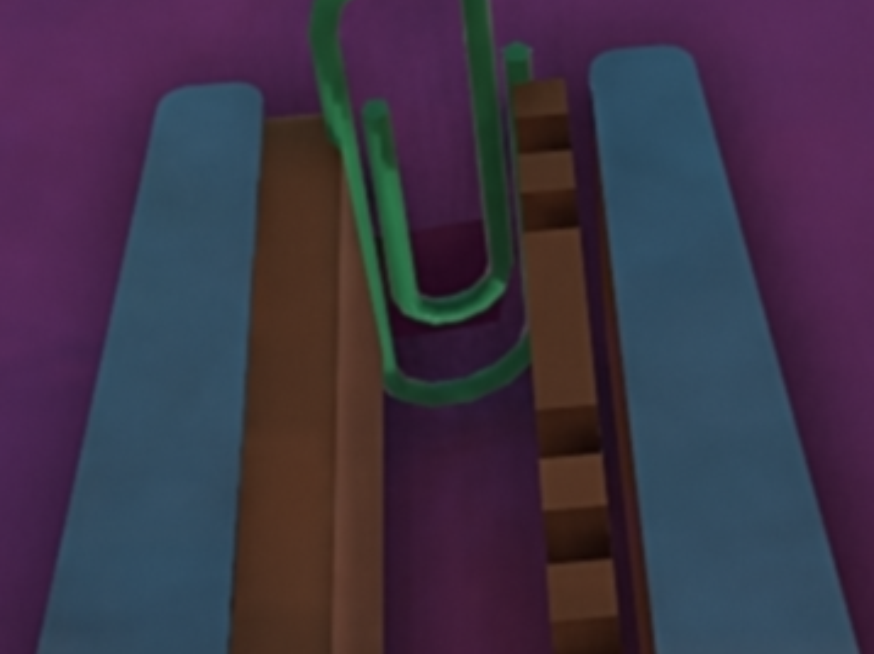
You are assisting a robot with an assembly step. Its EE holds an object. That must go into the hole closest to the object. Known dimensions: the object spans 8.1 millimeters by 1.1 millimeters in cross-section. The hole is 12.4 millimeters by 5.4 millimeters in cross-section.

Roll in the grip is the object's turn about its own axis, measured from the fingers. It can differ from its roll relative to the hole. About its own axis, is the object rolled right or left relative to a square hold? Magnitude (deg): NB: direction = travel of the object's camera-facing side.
Right, 14°
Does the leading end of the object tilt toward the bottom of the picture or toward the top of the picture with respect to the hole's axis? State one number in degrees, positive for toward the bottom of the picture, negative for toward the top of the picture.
13
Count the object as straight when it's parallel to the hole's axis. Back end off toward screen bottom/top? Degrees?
Toward screen top, 13°
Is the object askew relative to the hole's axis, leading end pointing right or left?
Left
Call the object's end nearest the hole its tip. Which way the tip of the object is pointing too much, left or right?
It points too much to the left.
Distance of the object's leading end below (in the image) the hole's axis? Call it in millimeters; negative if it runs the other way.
6
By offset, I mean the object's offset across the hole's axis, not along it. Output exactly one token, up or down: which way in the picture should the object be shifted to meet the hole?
up
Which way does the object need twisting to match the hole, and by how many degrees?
Clockwise, 15°
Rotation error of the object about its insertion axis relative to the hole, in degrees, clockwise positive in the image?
-15
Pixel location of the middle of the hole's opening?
(380, 287)
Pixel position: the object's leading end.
(468, 396)
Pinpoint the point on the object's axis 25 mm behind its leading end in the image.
(419, 22)
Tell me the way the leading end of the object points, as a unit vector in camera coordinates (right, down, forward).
[0.03, 0.66, 0.75]
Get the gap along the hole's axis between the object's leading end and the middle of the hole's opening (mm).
1 mm
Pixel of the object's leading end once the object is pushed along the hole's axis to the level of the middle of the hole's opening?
(474, 404)
